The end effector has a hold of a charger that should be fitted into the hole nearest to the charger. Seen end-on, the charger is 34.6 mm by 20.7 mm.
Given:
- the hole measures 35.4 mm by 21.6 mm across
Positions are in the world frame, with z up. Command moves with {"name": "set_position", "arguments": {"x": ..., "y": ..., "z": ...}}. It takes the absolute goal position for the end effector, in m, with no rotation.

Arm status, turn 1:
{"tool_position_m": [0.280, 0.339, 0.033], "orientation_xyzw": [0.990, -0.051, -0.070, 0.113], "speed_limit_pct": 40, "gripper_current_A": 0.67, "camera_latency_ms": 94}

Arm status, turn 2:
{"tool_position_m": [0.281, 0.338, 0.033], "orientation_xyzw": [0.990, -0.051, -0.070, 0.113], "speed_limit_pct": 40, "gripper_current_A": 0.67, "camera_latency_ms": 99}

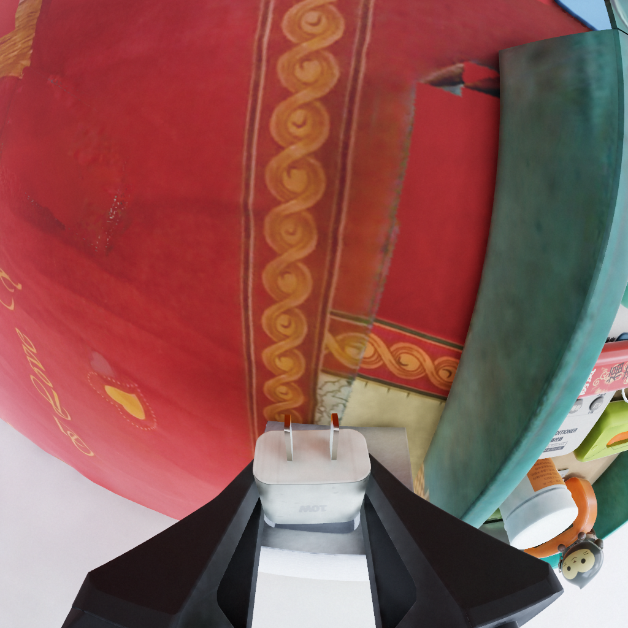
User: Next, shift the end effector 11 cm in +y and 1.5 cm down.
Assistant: {"name": "set_position", "arguments": {"x": 0.281, "y": 0.448, "z": 0.018}}
